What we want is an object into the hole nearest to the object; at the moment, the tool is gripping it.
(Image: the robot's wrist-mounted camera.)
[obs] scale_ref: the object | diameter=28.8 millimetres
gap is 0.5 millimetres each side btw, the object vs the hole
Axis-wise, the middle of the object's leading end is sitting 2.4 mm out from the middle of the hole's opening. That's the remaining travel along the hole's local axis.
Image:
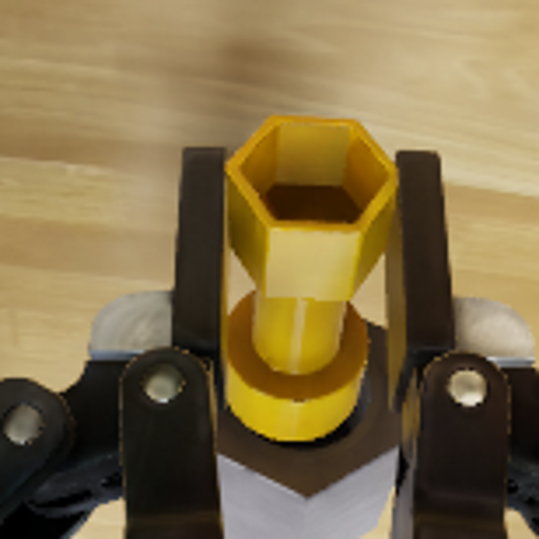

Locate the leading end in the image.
(291, 381)
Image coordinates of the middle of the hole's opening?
(301, 386)
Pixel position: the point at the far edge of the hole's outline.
(308, 327)
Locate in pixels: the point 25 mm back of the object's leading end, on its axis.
(298, 315)
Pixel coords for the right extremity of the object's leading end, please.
(358, 390)
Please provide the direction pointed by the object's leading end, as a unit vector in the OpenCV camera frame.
[-0.04, 0.56, 0.83]
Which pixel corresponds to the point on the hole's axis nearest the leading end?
(301, 381)
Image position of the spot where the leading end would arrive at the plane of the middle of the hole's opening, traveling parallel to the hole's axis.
(290, 387)
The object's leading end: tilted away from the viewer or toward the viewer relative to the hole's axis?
Toward
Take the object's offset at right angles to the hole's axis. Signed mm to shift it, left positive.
-2.2 mm
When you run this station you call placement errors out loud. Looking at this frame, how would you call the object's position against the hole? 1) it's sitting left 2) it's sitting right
1
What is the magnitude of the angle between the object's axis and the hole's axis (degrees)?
2
